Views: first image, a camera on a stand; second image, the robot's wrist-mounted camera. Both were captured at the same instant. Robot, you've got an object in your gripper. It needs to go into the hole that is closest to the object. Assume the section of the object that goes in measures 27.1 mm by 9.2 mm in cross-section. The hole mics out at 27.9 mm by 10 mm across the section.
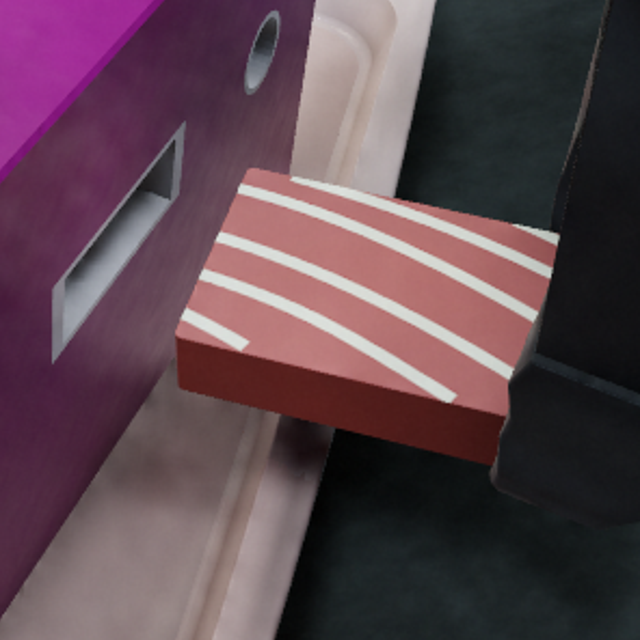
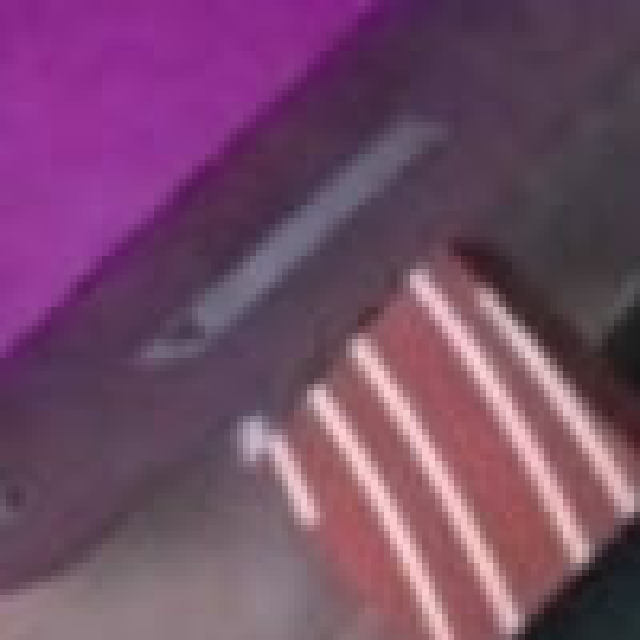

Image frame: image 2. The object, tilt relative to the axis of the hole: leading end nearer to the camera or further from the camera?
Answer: Further

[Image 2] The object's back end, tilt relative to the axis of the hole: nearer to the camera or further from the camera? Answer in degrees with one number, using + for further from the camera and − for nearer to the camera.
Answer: -6

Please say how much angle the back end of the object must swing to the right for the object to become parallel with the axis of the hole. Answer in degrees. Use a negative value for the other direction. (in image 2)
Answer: -3

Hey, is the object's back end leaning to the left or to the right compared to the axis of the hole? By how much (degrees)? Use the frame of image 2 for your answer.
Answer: Right, 3°

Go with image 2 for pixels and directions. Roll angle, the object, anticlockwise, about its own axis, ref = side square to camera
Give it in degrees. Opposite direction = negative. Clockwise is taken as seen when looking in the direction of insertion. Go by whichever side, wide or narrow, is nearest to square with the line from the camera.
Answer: 26

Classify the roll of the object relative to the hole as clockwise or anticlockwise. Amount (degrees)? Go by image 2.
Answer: Anticlockwise, 6°

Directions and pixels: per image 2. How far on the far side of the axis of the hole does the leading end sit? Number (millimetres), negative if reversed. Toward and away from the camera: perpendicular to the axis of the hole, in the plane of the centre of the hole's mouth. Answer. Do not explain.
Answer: 0
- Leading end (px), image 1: (211, 273)
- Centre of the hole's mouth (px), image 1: (121, 237)
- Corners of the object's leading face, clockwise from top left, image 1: (247, 165), (248, 220), (173, 388), (169, 335)
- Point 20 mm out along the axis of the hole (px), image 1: (281, 296)
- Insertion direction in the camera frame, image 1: [-0.92, -0.34, 0.17]
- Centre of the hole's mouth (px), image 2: (290, 244)
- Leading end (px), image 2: (368, 348)
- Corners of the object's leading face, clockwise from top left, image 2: (440, 239), (491, 236), (304, 446), (247, 458)
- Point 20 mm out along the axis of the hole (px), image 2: (428, 427)
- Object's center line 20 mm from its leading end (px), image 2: (519, 522)
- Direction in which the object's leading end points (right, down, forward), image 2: [-0.64, -0.66, 0.38]
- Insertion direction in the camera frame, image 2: [-0.61, -0.74, 0.29]
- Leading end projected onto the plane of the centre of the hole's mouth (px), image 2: (291, 245)
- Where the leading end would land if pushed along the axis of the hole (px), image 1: (120, 240)

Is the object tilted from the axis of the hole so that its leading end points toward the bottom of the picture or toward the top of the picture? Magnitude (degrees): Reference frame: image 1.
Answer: Down, 7°

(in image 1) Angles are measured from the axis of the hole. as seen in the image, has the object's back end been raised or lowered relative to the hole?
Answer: it's been raised.
